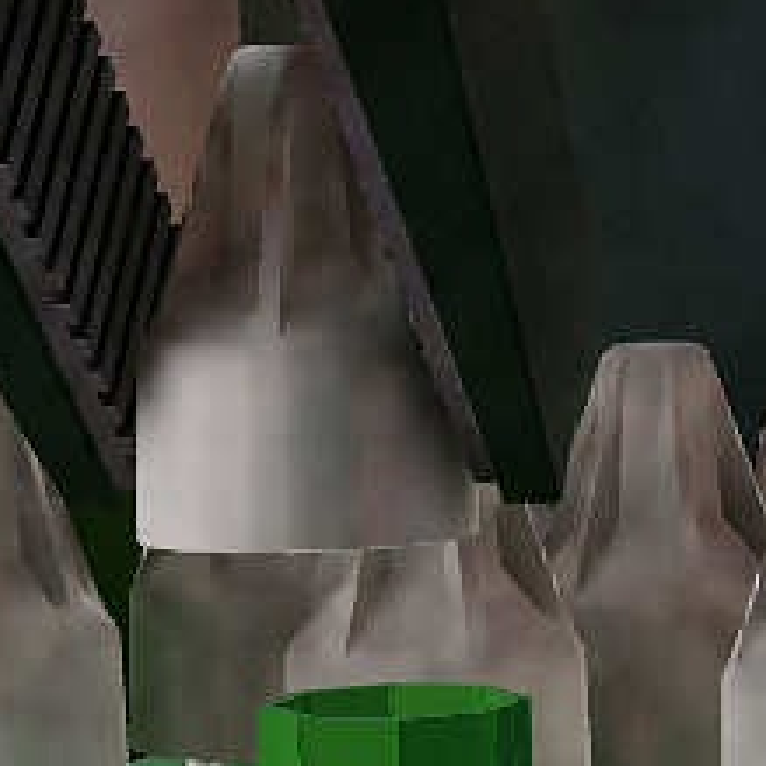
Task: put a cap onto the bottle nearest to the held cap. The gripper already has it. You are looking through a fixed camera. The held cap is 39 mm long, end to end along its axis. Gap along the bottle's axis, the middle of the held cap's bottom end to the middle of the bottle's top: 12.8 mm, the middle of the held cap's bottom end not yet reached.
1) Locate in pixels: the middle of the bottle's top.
(393, 700)
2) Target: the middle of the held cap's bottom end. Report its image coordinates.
(308, 540)
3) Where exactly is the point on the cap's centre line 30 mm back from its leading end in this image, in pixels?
(296, 161)
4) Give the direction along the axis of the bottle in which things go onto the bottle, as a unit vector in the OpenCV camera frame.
[0.03, 0.99, 0.10]
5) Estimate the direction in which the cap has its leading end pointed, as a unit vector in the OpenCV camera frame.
[0.03, 1.00, 0.08]
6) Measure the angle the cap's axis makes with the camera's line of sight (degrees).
85°
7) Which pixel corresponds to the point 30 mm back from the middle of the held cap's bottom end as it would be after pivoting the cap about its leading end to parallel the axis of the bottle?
(295, 161)
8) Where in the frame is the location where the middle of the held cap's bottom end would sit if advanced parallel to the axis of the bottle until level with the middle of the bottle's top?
(314, 699)
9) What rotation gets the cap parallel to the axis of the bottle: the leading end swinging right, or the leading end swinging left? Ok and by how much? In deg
0°
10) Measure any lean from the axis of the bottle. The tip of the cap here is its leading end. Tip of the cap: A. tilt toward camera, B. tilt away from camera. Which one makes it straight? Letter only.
B
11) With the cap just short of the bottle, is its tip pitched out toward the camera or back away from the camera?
Out toward the camera
